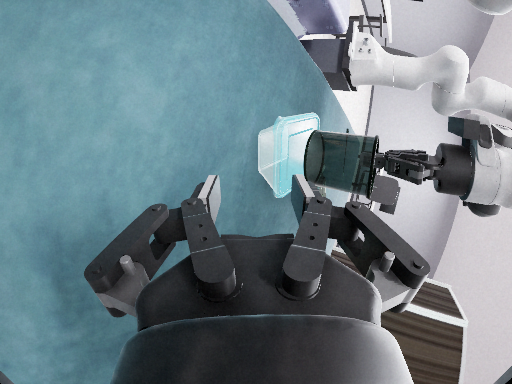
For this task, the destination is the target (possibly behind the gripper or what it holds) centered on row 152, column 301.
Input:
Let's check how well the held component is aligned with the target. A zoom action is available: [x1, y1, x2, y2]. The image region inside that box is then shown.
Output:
[230, 80, 390, 240]
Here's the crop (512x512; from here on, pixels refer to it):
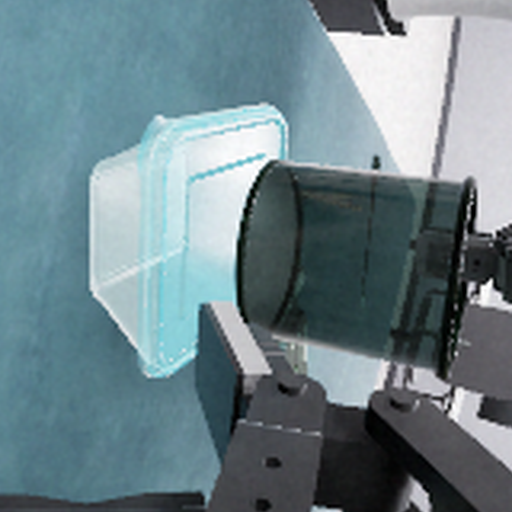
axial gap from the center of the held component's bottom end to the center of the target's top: 21.8 mm
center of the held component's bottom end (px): (268, 248)
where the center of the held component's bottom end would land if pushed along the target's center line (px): (227, 240)
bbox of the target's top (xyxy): [181, 153, 269, 324]
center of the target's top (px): (229, 231)

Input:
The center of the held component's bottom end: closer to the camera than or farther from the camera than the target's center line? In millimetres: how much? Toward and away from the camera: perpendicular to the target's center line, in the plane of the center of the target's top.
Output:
Unclear from this view: somewhere between 4.0 mm closer and 13.0 mm farther. I'd look again from closer, or from another side.

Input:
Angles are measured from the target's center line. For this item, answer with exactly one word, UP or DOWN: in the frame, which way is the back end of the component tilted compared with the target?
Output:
UP
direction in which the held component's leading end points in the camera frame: [-0.82, -0.19, 0.53]
